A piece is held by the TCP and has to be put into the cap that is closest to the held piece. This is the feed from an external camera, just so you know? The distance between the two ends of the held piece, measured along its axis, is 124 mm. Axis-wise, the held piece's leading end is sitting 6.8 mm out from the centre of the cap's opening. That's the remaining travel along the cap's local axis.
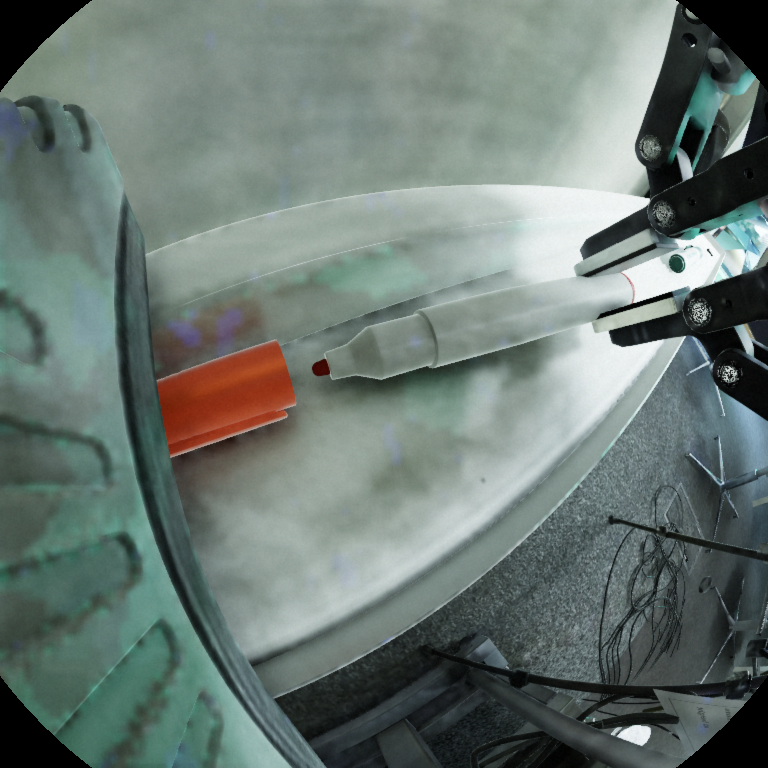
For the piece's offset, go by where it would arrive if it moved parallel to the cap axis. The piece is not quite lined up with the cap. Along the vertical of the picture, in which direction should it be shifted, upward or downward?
Upward

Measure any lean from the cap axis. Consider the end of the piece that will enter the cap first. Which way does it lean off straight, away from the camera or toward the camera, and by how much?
Away from the camera, 7.8°

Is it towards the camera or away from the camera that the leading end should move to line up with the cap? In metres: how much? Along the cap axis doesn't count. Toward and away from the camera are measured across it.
Can't tell exactly from this view: probably between 0.006 m towards and 0.006 m away. A closer look or another angle would help.

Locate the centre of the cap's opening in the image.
[285, 372]

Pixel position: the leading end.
[312, 370]

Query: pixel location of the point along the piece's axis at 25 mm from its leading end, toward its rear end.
[406, 344]

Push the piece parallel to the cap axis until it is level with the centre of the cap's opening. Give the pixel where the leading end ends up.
[286, 379]

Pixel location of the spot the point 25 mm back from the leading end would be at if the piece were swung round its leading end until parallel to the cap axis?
[401, 343]
